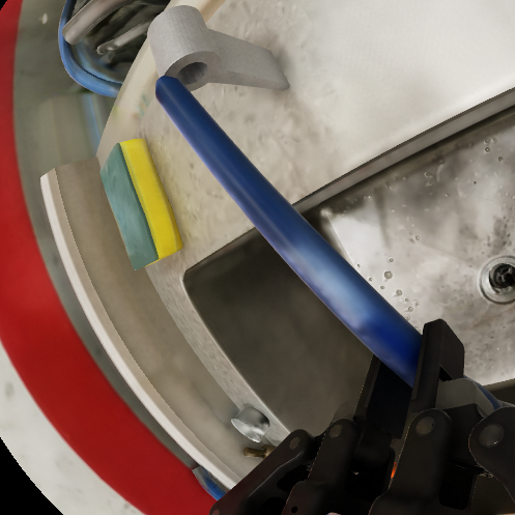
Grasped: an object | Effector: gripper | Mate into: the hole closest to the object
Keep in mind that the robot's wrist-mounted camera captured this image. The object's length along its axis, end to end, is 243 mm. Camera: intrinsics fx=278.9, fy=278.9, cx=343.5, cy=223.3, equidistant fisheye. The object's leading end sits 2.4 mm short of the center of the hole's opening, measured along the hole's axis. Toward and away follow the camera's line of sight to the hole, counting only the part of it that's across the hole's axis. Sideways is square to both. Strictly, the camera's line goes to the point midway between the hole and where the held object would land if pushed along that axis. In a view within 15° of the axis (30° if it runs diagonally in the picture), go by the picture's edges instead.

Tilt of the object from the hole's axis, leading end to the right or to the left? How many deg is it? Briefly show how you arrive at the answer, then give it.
Leading end at (161, 81)
50 mm back along its center line: (251, 190)
If it were straight, that would be at (216, 214)
The difference has a component of 42.1 px to the right
At about 3.4 px/mm, that's 42.1 / 3.4 = 12.4 mm
Its tail end leans asin(12.4 / 50) = 14° that way, so its leading end points to the left
Answer: left, 14°
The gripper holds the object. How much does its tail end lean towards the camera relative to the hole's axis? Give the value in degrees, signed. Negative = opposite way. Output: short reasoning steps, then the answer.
If it were straight, the object would be seen about 52° from end-on
It's seen about 54° from end-on
Its tail end leans 54 - 52 = 2° further from the camera, so its leading end points nearer to the camera
Answer: -2
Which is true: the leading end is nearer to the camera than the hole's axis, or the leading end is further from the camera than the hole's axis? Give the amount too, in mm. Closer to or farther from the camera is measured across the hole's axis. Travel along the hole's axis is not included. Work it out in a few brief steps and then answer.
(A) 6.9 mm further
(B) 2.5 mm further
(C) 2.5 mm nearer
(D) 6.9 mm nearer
Leading end at (161, 81), hole at (192, 73)
Gap along the axis ≈ 2.4 mm
Pushed straight in, it lands at (160, 76)
Its miss has a component of 11.2 px nearer to the camera
Scale that way ≈ 1.63 px/mm
Offset = 11.2 / 1.63 = 6.9 mm
Answer: D
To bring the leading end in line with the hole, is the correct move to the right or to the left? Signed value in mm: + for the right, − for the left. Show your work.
Leading end at (161, 81), hole at (192, 73)
Gap along the axis ≈ 2.4 mm
Pushed straight in, it lands at (160, 76)
Its miss has a component of 31.3 px to the left
Scale that way ≈ 2.86 px/mm
Offset = 31.3 / 2.86 = 10.9 mm
Answer: 10.9
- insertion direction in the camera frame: [-0.47, -0.88, -0.09]
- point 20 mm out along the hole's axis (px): (209, 116)
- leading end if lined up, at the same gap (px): (194, 78)
